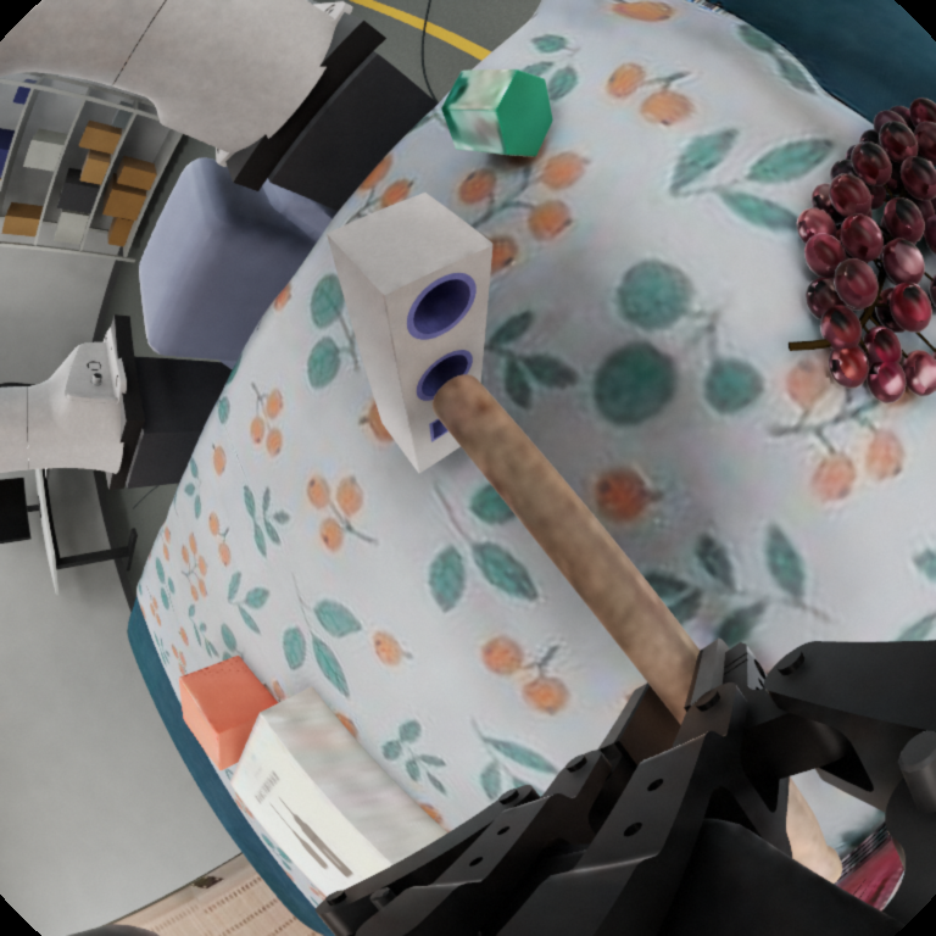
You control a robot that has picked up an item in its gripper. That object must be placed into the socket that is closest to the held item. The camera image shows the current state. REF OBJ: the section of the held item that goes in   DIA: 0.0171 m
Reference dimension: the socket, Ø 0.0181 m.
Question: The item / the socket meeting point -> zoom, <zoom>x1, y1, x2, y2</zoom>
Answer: <zoom>310, 320, 560, 570</zoom>
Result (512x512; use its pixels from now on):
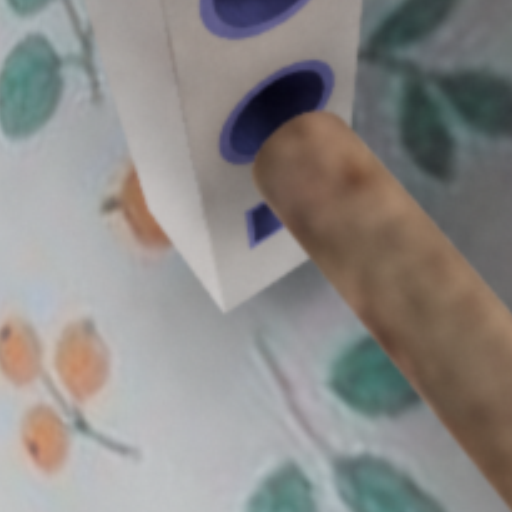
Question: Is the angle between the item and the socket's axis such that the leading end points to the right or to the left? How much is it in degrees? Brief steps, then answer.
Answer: Leading end at (284, 137)
30 mm back along its center line: (406, 282)
If it were straight, that would be at (406, 281)
The difference has a component of 0.3 px to the left
At about 7.0 px/mm, that's 0.3 / 7.0 = 0.0 mm
Its rear end leans asin(0.0 / 30) = 0° that way
=> 0 degrees
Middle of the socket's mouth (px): (277, 113)
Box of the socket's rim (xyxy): [230, 70, 323, 155]
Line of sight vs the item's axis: 63 degrees
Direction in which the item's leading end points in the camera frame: [-0.59, -0.75, 0.29]
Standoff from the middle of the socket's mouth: 4.9 mm
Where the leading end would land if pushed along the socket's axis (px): (266, 116)
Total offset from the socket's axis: 2.3 mm
